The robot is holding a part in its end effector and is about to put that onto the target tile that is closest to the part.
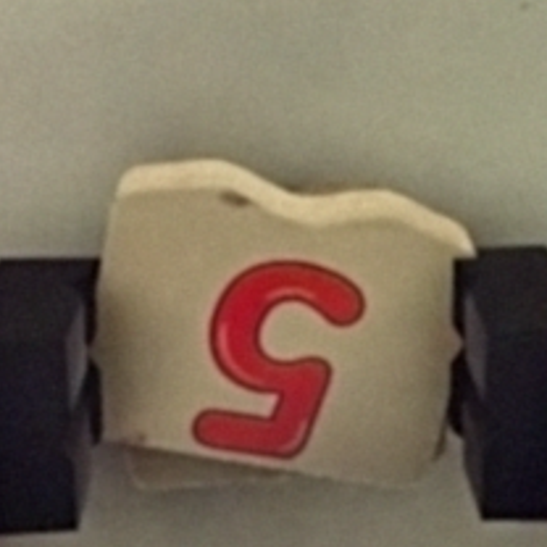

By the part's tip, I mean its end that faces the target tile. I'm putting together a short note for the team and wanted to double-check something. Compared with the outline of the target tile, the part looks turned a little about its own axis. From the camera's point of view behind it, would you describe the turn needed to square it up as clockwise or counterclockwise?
Counterclockwise

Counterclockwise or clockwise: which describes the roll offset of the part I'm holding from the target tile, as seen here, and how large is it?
Clockwise, 17°.

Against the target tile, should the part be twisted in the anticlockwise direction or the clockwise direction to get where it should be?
anticlockwise

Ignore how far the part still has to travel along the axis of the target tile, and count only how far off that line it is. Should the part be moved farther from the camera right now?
Yes

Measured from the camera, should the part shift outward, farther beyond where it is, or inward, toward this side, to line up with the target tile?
Outward

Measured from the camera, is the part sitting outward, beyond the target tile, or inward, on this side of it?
Inward

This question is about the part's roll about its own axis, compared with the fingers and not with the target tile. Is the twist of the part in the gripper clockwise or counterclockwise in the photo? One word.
clockwise
